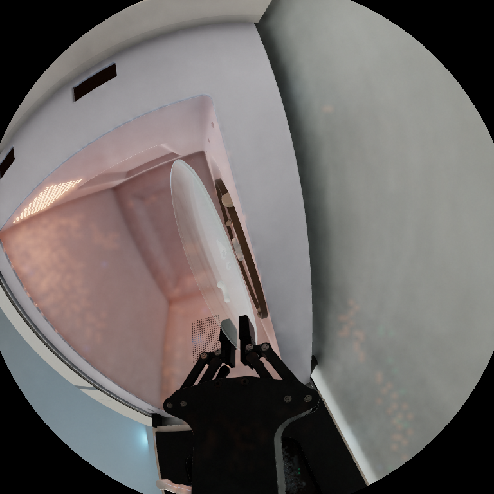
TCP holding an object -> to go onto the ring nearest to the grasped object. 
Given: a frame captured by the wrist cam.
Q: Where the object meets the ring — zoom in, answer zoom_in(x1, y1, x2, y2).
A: zoom_in(110, 80, 380, 350)
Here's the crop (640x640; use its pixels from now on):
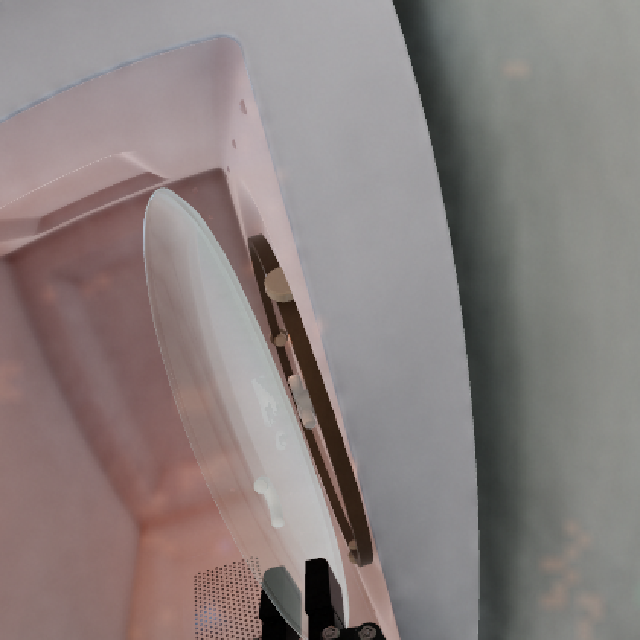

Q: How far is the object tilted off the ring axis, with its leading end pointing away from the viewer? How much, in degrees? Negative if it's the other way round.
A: -6

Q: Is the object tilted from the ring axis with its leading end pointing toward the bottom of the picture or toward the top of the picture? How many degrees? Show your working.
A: Leading end at [277, 409]
10 mm back along its center line: [260, 416]
If it were straight, that would be at [259, 416]
The difference has a component of 0.7 px toward the bottom of the picture
At about 1.94 px/mm, that's 0.7 / 1.94 = 0.4 mm
Its back end leans asin(0.4 / 10) = 2° that way, so its leading end points toward the top of the picture
Answer: Up, 2 degrees
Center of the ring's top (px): [299, 403]
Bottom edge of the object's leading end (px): [350, 590]
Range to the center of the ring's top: 23.3 cm
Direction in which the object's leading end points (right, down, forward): [0.93, -0.36, 0.01]
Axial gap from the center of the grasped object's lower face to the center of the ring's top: 12.0 mm
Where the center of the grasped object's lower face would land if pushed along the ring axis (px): [299, 402]
